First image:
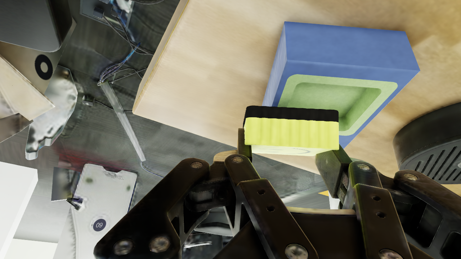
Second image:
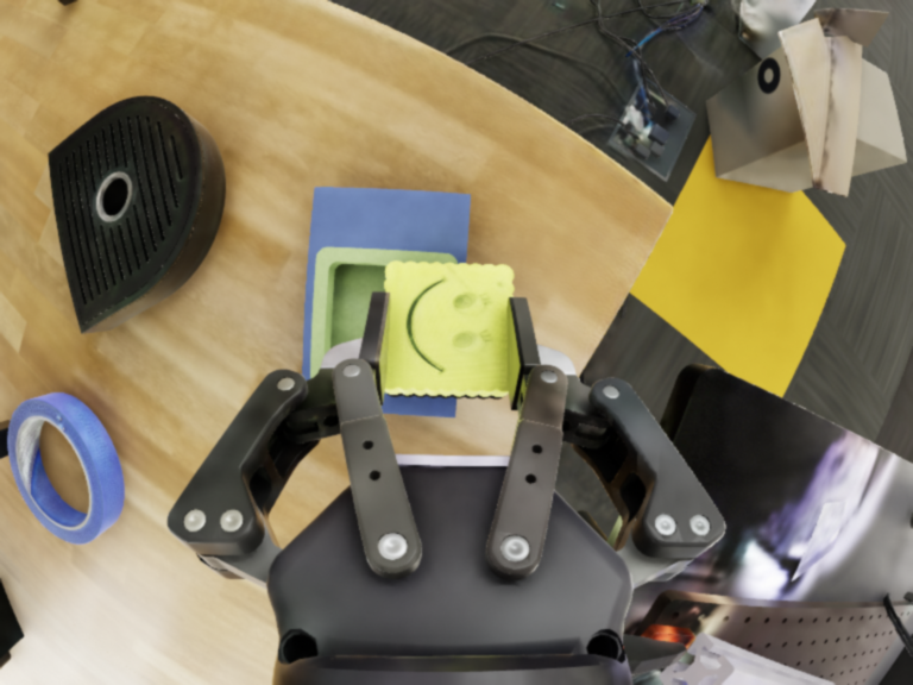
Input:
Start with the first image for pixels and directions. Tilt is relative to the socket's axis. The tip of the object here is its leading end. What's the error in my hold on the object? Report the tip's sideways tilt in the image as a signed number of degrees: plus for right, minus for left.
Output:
5°

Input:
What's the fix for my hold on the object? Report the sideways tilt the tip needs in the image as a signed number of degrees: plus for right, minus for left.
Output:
-5°

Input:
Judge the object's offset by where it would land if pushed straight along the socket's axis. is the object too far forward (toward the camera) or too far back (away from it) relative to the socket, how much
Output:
too far forward, 14 mm

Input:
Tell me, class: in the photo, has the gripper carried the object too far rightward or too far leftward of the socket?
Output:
It has carried it too far leftward.

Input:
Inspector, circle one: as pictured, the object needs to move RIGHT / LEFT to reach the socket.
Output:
Right

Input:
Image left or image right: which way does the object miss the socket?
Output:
Image left

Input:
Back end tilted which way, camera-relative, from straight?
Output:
Away from the camera.

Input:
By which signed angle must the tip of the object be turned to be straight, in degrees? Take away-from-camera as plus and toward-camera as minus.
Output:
+19°

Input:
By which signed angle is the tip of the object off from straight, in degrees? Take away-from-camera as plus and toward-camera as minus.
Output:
-19°
